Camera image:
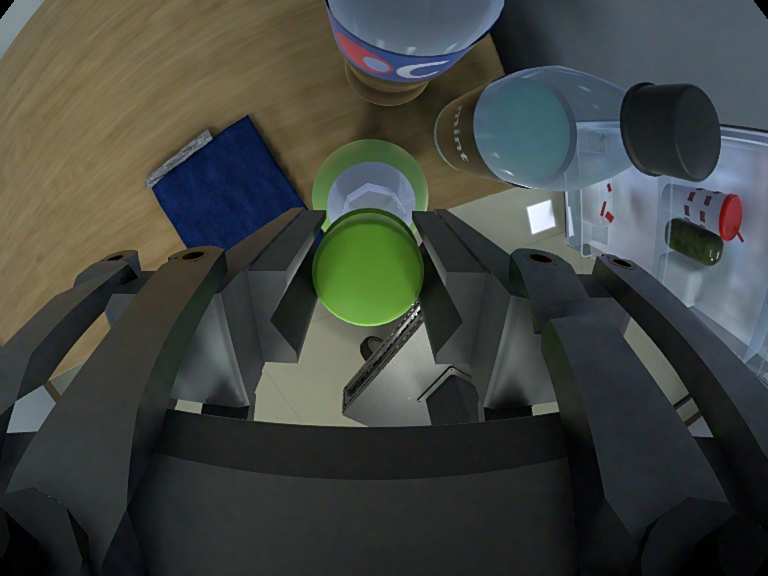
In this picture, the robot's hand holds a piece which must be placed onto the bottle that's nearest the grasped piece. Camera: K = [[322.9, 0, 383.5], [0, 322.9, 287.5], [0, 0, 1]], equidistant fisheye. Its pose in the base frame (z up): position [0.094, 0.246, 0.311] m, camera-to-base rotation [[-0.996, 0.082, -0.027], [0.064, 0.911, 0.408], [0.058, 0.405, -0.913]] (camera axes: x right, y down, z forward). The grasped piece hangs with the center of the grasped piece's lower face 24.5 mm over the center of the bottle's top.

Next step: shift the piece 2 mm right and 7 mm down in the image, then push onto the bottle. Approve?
Not yet. That move goes the wrong way. Swing the piece's rear end 6.8° down in the image, pivoting on its leading end. Shift the piece 2 mm right and 7 mm up in the image. Then push it straight on.
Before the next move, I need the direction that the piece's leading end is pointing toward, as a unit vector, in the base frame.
[-0.02, 0.12, -0.99]
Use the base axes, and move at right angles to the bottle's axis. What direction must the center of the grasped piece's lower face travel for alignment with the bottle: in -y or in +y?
-y
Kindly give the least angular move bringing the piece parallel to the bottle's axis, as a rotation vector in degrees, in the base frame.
[-7, -1, 0]
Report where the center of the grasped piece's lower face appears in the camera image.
[368, 257]
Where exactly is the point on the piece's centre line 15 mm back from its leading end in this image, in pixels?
[368, 268]
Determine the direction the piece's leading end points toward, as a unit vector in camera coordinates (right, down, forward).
[-0.03, -0.29, 0.96]
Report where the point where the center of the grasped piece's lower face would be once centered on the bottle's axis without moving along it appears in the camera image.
[375, 236]
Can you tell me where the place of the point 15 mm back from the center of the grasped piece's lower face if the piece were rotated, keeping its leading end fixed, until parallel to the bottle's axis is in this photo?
[369, 274]
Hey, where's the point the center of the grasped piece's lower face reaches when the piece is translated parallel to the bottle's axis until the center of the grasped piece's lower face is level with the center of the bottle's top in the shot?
[368, 238]
